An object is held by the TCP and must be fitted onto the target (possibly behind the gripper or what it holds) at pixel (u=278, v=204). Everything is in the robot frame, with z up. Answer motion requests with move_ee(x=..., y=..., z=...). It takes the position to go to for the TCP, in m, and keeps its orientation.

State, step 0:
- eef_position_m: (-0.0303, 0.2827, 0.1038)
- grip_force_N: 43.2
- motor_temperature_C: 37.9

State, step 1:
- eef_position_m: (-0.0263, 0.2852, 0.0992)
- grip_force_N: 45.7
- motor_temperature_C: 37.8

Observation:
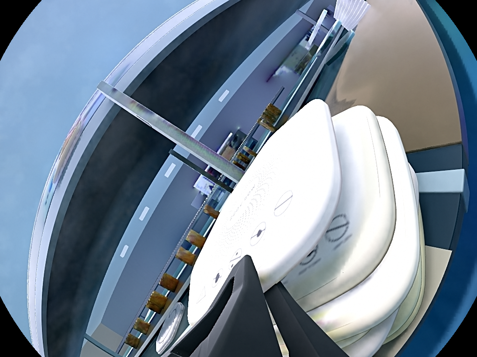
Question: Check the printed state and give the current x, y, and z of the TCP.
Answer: (-0.0263, 0.2852, 0.0992)
